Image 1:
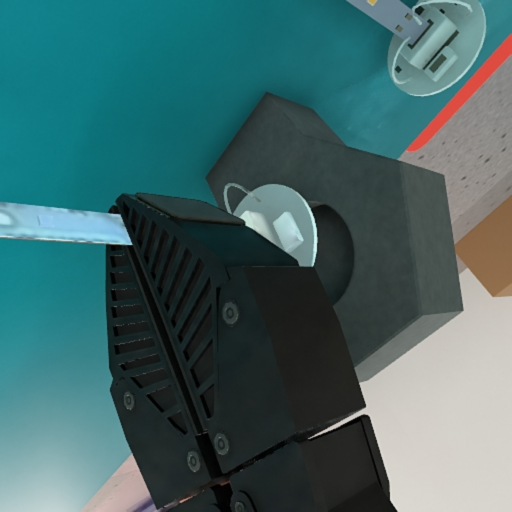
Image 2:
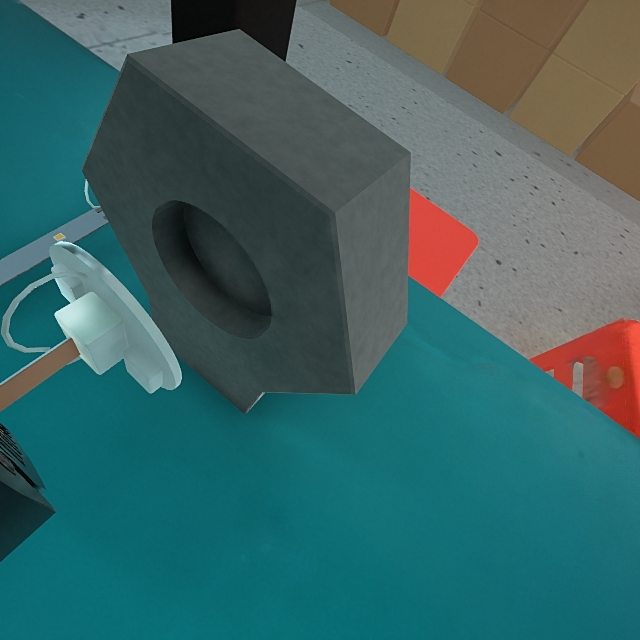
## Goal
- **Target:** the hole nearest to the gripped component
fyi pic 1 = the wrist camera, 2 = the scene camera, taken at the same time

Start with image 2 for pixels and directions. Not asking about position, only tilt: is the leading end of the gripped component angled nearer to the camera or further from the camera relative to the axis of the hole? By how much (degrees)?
Nearer, 3 degrees
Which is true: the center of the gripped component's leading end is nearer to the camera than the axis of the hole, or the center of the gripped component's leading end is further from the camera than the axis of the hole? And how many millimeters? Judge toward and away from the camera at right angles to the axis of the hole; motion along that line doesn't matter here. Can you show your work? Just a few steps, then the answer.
Image 2: leading end at (121, 318), hole at (209, 276)
Image 1: leading end at (269, 245), hole at (306, 257)
Let g be the gap along the axis, d the offset away from image 2's camera, and s the offset downward in image 2
s ≈ -4.0 mm
In image 2 it looks 22.6 mm out along the axis: 0.89 g + 0.46 d + 0.01 s = 22.6
In image 1 it looks -3.7 mm across the axis (down is positive): -0.97 d + 0.24 s = -3.7
Solving: g = 24.0 mm, d = 2.8 mm
Answer: Further, 2.8 mm
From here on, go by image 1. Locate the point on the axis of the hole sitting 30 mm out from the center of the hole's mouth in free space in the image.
(250, 255)
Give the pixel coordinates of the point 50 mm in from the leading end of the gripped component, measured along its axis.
(145, 228)
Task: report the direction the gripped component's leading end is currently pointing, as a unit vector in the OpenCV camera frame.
[0.70, 0.08, 0.71]
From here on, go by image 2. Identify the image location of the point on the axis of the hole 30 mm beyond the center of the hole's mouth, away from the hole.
(114, 345)
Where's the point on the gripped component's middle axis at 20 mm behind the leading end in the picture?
(38, 373)
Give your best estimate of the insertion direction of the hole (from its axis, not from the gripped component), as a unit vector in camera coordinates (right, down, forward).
[0.56, -0.59, 0.58]
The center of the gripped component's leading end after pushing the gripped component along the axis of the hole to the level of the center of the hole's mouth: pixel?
(196, 267)
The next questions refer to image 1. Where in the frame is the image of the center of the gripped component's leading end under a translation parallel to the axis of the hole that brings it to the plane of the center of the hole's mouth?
(313, 248)
